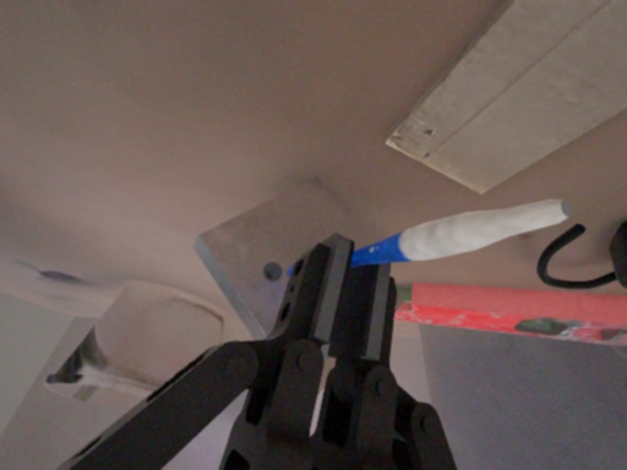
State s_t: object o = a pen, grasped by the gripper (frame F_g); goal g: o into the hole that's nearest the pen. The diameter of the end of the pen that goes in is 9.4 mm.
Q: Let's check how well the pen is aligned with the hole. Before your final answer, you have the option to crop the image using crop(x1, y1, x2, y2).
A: crop(210, 220, 340, 350)
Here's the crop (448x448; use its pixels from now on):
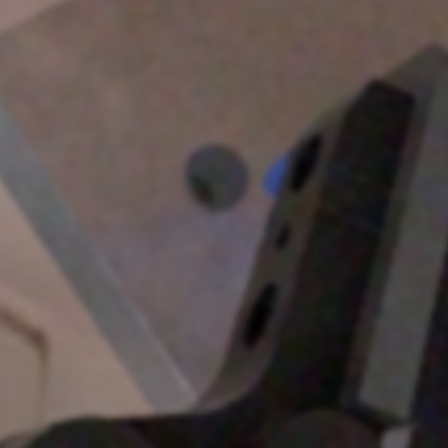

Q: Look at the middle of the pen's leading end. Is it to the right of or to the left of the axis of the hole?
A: right

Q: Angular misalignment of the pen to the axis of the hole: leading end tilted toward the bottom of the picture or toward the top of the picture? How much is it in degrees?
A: Unclear from this view: somewhere between 21.0° up and 8.0° down. I'd look again from closer, or from another side.

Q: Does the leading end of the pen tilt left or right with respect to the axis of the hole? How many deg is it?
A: Hard to tell from this view: somewhere between 20.0° left and 10.0° right. I'd look again from closer, or from another side.

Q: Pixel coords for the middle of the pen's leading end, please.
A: [267, 186]

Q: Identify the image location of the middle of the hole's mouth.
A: [217, 177]

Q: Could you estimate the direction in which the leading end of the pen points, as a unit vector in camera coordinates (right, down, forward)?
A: [-0.39, 0.18, 0.90]

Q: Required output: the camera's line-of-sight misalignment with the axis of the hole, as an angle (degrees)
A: 24.9°

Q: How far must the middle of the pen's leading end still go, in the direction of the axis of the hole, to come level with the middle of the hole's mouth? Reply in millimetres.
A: 3.2 mm

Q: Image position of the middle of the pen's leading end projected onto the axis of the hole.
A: [223, 172]

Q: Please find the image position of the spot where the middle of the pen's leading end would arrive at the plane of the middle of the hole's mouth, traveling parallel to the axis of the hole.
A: [260, 190]

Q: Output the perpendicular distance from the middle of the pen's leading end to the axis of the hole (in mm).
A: 8.2 mm
